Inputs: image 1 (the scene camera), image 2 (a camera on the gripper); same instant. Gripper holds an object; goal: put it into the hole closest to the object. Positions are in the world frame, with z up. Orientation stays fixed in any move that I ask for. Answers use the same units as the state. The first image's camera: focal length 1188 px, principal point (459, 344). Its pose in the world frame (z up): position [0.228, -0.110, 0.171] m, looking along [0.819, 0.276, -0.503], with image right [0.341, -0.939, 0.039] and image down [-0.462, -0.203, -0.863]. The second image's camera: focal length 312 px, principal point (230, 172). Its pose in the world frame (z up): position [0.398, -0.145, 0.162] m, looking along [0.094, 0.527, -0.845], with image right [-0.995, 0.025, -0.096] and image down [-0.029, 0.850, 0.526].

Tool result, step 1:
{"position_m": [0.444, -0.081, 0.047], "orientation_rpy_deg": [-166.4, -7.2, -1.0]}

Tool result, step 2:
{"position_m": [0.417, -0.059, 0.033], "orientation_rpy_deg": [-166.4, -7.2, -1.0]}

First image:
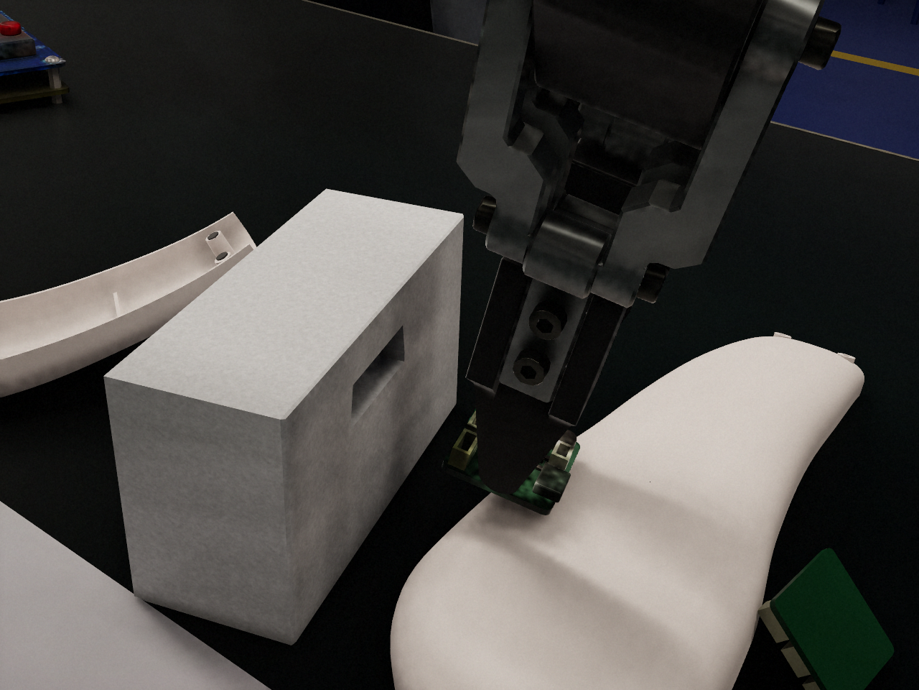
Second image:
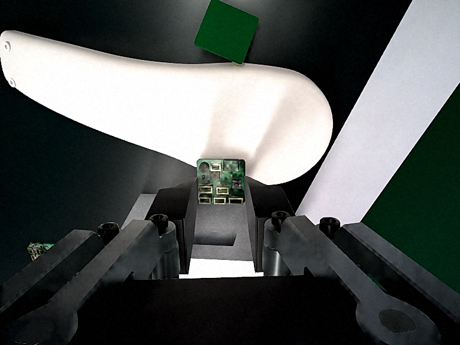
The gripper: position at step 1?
[0.444, -0.081, 0.047]
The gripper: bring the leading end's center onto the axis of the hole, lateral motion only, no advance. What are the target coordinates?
[0.424, -0.059, 0.036]
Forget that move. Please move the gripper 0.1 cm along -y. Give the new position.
[0.417, -0.060, 0.033]
